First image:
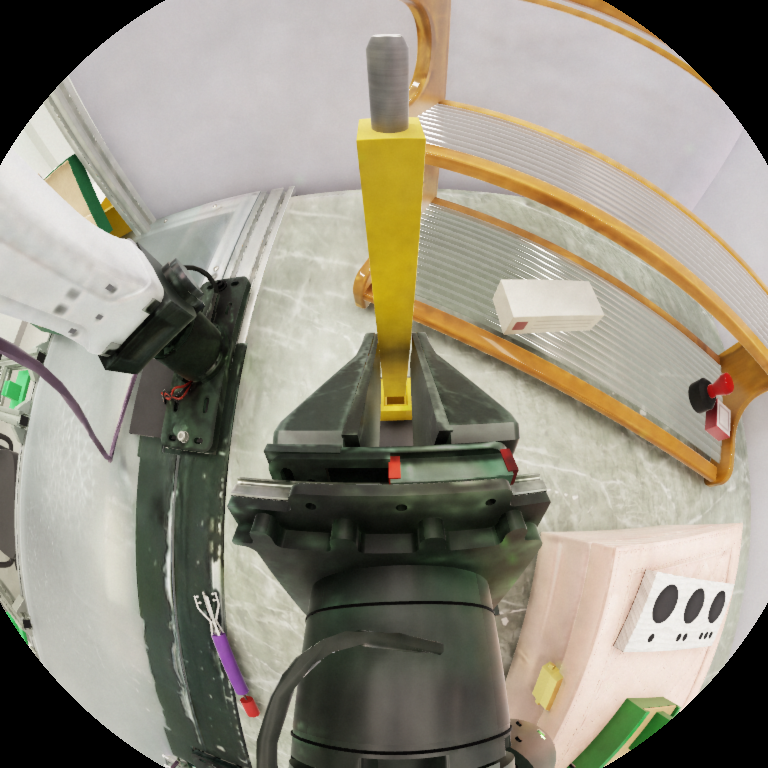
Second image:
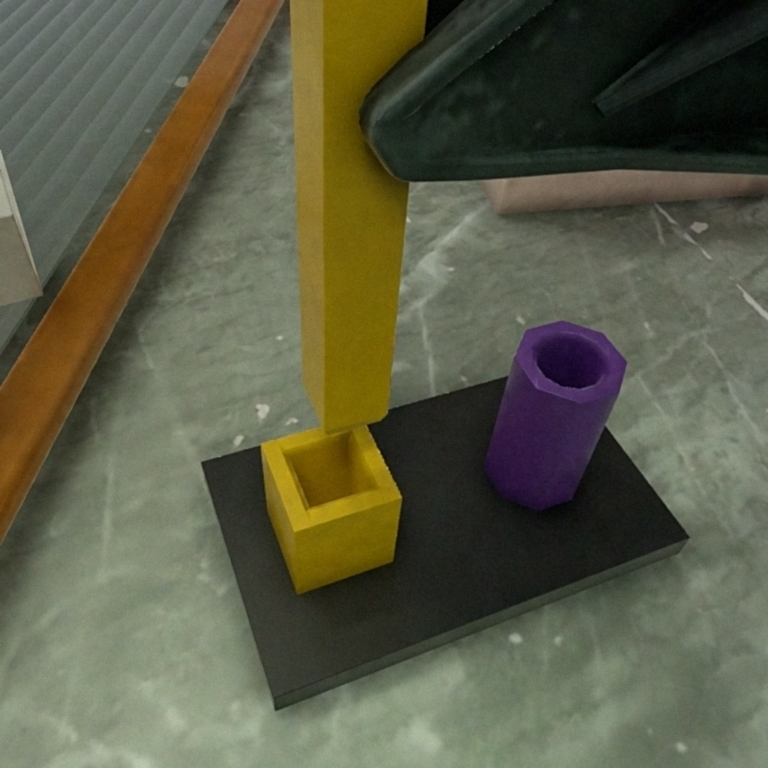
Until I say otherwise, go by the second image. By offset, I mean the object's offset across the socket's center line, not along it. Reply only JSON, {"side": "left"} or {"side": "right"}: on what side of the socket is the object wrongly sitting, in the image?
{"side": "right"}
